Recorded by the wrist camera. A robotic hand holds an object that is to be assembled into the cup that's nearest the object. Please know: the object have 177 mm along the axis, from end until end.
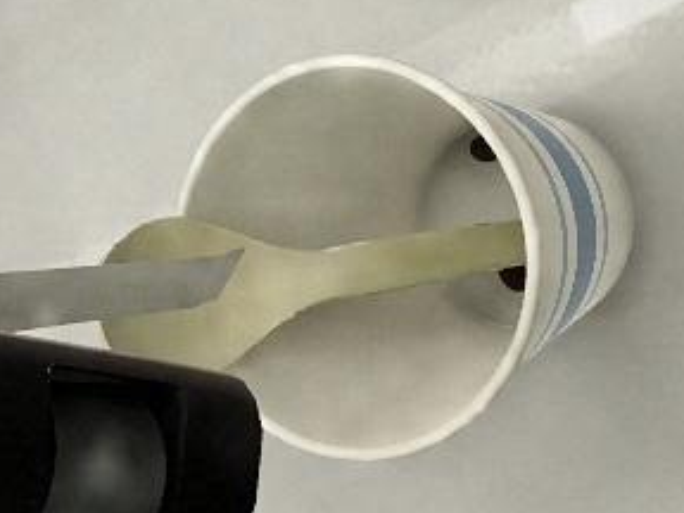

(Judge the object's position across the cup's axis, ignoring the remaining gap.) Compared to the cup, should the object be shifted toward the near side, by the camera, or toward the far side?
Toward the near side, 7.9 mm.
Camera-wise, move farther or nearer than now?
Nearer
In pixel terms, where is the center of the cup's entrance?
(344, 259)
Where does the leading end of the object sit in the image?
(231, 274)
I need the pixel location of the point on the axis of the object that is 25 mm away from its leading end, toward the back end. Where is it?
(163, 281)
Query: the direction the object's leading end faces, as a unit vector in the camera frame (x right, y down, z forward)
[0.50, -0.02, 0.87]
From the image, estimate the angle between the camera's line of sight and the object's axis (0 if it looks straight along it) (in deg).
31
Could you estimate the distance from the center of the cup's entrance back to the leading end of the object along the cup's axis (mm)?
34.9
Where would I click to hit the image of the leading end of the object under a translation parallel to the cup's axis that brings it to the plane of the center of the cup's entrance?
(312, 258)
